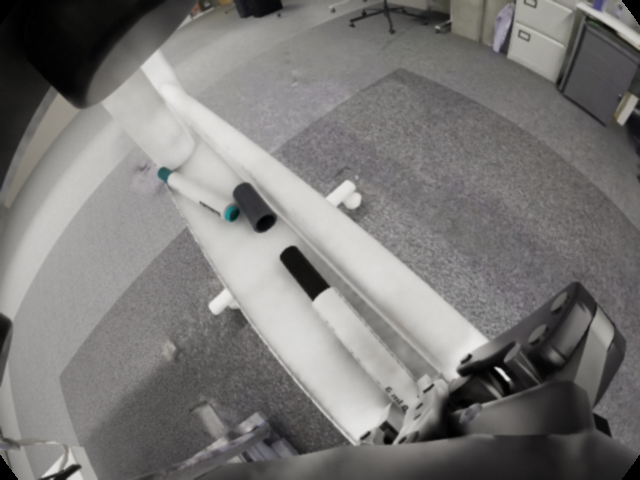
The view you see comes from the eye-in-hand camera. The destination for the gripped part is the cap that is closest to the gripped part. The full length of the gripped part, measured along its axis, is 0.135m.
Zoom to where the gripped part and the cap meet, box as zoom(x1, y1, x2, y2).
zoom(230, 190, 350, 310)
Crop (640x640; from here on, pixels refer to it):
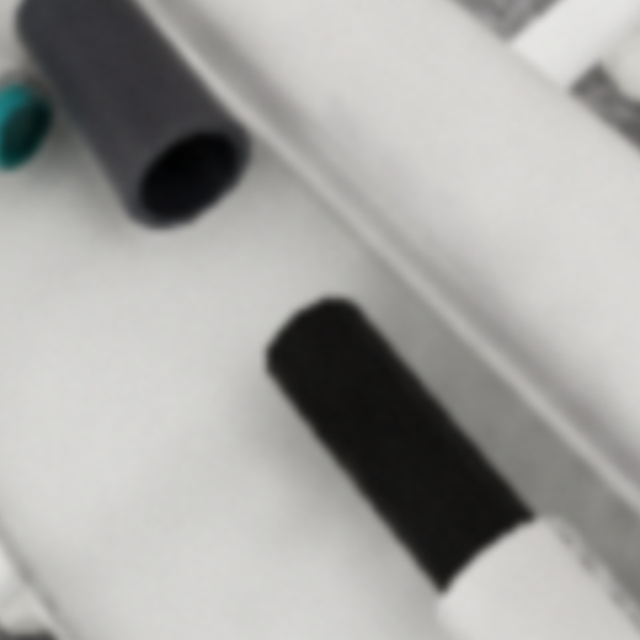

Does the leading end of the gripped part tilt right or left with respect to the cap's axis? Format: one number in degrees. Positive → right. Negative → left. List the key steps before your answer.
Leading end at (310,336)
30 mm back along its center line: (455,515)
If it were straight, that would be at (450,519)
The difference has a component of 6.7 px right
At about 8.76 px/mm, that's 6.7 / 8.76 = 0.8 mm
Its tail end leans asin(0.8 / 30) = 2° that way, so its leading end points left
So: -2

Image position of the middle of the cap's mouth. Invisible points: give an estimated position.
(187,173)

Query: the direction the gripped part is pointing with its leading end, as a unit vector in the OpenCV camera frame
[-0.60, -0.65, 0.46]

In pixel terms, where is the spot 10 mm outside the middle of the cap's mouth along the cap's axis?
(223,221)

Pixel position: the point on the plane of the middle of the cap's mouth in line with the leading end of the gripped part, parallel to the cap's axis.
(184,167)
